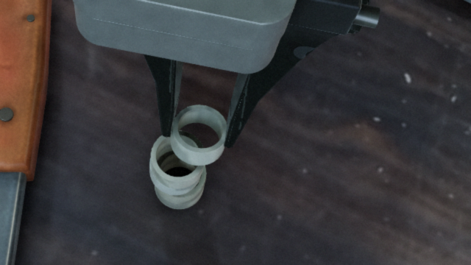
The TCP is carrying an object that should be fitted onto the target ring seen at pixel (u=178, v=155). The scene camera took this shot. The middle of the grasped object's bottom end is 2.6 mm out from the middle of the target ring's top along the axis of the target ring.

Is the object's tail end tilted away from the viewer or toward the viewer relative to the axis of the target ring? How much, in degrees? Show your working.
Leading end at (197, 141)
10 mm back along its center line: (200, 128)
If it were straight, that would be at (199, 132)
The difference has a component of 4.3 px away from the viewer
At about 2.49 px/mm, that's 4.3 / 2.49 = 1.7 mm
Its tail end leans asin(1.7 / 10) = 10° that way, so its leading end points toward the viewer
So: away, 10°
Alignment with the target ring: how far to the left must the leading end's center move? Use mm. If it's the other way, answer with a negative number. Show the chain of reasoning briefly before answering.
Leading end at (197, 141), target ring at (178, 155)
Gap along the axis ≈ 2.6 mm
Pushed straight on, it lands at (197, 143)
Its miss has a component of 17.3 px to the right
Scale that way ≈ 2.58 px/mm
Offset = 17.3 / 2.58 = 6.7 mm
So: 6.7
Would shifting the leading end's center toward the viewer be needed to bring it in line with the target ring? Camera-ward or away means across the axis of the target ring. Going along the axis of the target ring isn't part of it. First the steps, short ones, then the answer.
Leading end at (197, 141), target ring at (178, 155)
Gap along the axis ≈ 2.6 mm
Pushed straight on, it lands at (197, 143)
Its miss has a component of 14.4 px away from the viewer
Scale that way ≈ 2.43 px/mm
Offset = 14.4 / 2.43 = 5.9 mm
So: yes
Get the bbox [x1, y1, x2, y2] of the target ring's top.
[150, 130, 205, 182]
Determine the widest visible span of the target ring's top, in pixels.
55 px
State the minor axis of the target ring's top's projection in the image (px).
51 px
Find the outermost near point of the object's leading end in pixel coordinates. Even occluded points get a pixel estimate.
(194, 165)
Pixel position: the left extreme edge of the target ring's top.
(150, 151)
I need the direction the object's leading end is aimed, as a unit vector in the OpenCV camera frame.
[-0.14, 0.50, 0.86]
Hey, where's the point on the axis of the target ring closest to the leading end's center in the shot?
(178, 153)
